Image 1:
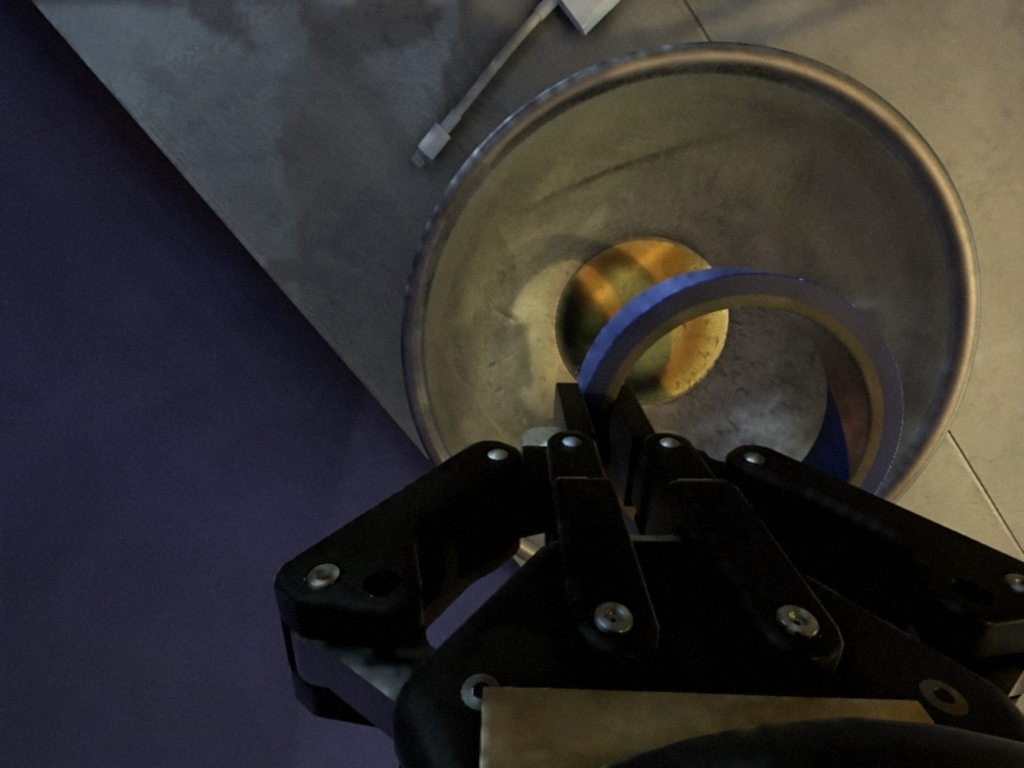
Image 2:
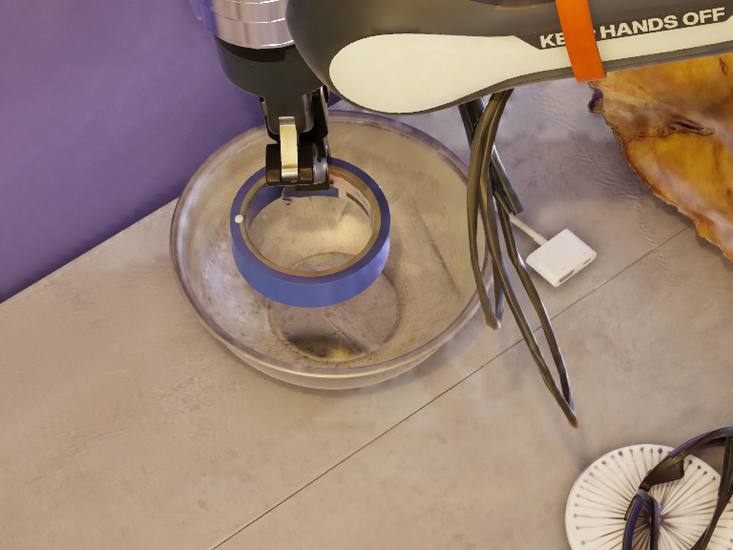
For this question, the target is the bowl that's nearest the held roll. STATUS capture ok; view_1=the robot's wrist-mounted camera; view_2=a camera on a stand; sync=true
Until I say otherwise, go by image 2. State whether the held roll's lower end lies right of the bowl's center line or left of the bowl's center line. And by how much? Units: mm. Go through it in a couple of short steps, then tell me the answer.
Leading end at (310, 242), bowl at (333, 237)
Gap along the axis ≈ 8.7 mm
Pushed straight in, it lands at (310, 250)
Its miss has a component of 23.3 px left
Scale that way ≈ 1.66 px/mm
Offset = 23.3 / 1.66 = 14.0 mm
Final answer: Left, 14.0 mm

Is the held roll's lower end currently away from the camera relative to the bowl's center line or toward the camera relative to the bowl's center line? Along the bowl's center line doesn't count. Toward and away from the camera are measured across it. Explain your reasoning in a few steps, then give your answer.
Image 2: leading end at (310, 242), bowl at (333, 237)
Image 1: leading end at (712, 408), bowl at (679, 362)
Let g be the gap along the axis, d the offset away from image 2's camera, and s the offset to the right in image 2
s ≈ -14.0 mm
In image 2 it looks -3.0 mm out along the axis: 0.59 g + 0.81 d + 0.01 s = -3.0
In image 1 it looks 18.7 mm out along the axis: 0.34 g - 0.69 d - 0.64 s = 18.7
Solving: g = 8.7 mm, d = -9.8 mm
Final answer: Toward

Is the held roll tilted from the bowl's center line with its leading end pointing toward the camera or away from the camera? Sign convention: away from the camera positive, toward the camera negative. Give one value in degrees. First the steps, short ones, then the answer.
If it were straight, the held roll would be seen about 36° from end-on
It's seen about 35° from end-on
Its rear end leans 36 - 35 = 1° toward the camera, so its leading end points away from the camera
Final answer: 1

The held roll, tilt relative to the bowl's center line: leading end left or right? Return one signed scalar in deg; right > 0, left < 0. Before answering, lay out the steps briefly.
Leading end at (310, 242)
20 mm back along its center line: (310, 222)
If it were straight, that would be at (310, 222)
The difference has a component of 0.1 px left
At about 1.7 px/mm, that's 0.1 / 1.7 = 0.1 mm
Its rear end leans asin(0.1 / 20) = 0° that way
Final answer: 0
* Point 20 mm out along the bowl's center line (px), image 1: (695, 377)
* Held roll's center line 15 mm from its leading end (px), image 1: (727, 423)
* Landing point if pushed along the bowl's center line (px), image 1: (704, 400)
